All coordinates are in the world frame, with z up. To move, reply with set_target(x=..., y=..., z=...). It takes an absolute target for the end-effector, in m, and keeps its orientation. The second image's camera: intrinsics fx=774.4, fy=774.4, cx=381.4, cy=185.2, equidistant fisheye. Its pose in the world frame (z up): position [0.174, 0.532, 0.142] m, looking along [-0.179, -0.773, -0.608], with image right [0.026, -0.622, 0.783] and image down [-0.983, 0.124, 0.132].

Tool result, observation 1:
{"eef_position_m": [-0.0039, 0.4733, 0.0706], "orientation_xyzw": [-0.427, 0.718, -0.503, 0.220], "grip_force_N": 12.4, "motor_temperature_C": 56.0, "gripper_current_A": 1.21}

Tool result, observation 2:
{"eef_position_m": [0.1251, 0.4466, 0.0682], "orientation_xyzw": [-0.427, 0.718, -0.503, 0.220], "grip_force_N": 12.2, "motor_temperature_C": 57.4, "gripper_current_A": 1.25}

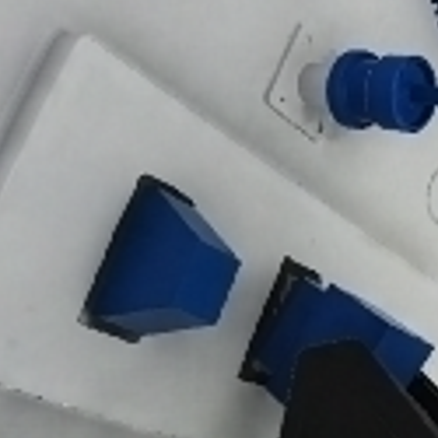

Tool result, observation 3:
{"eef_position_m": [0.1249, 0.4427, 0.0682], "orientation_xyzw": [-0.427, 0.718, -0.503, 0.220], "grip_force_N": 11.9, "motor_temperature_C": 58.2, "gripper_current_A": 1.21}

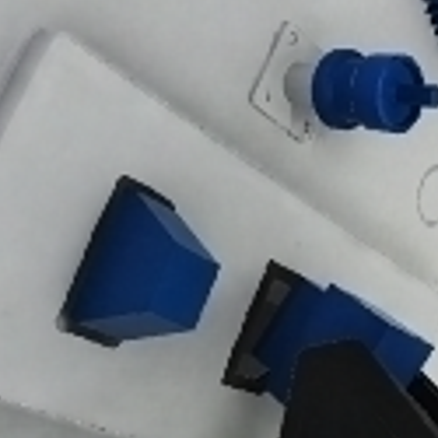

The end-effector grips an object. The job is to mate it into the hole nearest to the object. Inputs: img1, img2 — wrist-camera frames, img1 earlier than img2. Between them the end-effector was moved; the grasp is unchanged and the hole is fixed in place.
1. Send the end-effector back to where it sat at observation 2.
set_target(x=0.1251, y=0.4466, z=0.0682)
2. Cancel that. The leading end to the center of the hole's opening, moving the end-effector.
set_target(x=0.1223, y=0.4445, z=0.0654)
